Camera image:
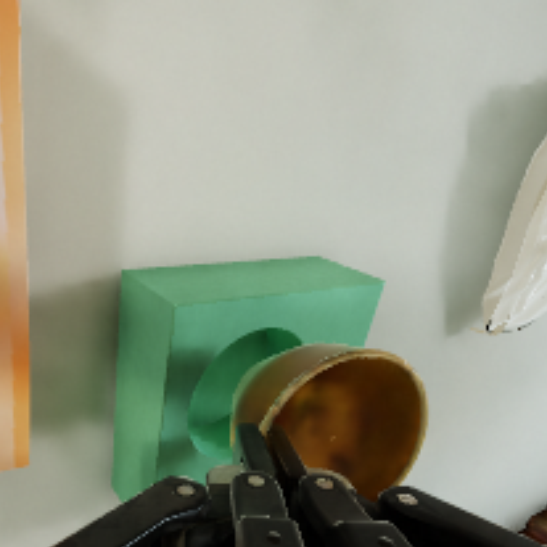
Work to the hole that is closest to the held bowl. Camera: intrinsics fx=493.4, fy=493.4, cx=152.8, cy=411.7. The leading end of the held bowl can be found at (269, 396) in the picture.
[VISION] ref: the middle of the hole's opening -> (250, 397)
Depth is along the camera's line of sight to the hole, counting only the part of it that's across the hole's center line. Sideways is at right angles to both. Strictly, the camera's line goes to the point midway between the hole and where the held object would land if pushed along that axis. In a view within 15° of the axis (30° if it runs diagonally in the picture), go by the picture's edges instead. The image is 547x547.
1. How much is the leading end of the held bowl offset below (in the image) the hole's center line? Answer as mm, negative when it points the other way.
-5.1
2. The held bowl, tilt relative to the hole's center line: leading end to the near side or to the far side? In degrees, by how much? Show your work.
Leading end at (269, 396)
50 mm back along its center line: (343, 447)
If it were straight, that would be at (357, 461)
The difference has a component of 15.7 px to the near side
At about 1.36 px/mm, that's 15.7 / 1.36 = 11.5 mm
Its rear end leans asin(11.5 / 50) = 13° that way, so its leading end points to the far side
Final answer: Far side, 13°
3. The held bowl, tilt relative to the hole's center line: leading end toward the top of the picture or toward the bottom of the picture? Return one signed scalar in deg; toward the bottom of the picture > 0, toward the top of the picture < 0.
+1
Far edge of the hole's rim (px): (285, 423)
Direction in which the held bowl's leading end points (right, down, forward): [-0.32, -0.39, 0.86]
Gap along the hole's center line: 7.0 mm
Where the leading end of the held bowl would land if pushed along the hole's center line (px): (258, 389)
